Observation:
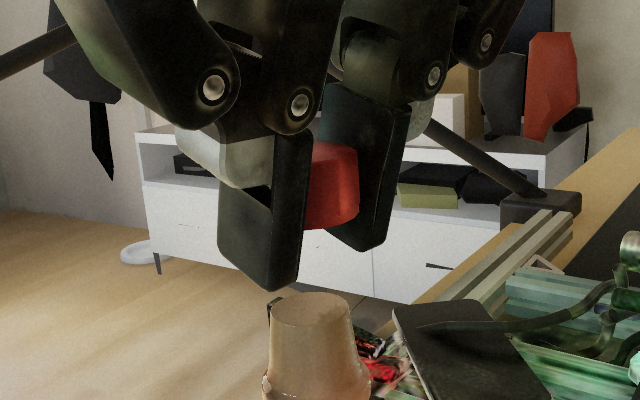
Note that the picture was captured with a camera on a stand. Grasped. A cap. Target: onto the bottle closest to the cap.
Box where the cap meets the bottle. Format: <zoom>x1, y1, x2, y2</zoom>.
<zoom>190, 150, 420, 380</zoom>
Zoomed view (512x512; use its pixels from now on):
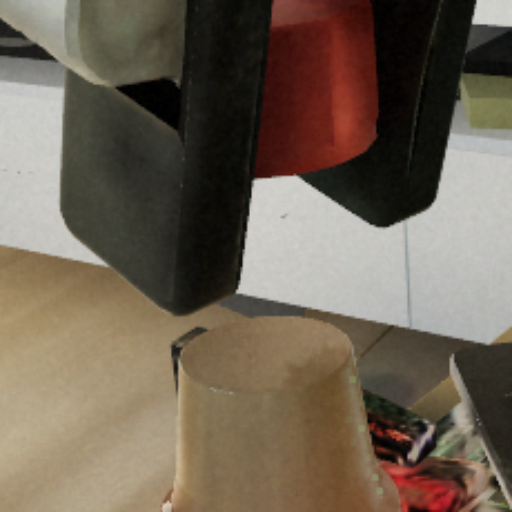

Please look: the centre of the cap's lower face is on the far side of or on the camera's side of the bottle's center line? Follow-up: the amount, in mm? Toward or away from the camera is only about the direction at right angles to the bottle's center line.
7.3 mm to the far side

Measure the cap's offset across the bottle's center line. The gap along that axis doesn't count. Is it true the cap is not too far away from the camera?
No

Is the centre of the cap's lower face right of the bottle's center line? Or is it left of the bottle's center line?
right

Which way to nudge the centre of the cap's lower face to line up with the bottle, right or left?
left

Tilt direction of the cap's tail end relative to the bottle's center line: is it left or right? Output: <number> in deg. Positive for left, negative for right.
0
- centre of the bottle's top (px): (265, 351)
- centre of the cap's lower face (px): (260, 141)
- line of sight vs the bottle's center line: 65°
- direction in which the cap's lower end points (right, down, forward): [0.07, 0.96, 0.28]
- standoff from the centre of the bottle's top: 20.5 mm
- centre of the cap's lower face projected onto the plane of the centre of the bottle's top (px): (274, 321)
